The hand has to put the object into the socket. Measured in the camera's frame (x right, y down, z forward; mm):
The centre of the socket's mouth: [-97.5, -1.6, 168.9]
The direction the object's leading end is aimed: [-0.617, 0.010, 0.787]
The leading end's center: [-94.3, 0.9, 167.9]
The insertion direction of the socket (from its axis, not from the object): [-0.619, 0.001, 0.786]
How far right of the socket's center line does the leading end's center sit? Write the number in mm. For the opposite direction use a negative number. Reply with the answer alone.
1.9
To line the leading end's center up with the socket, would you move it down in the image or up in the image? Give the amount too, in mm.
Up, 2.6 mm
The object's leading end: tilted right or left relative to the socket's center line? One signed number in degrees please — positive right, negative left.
0.1
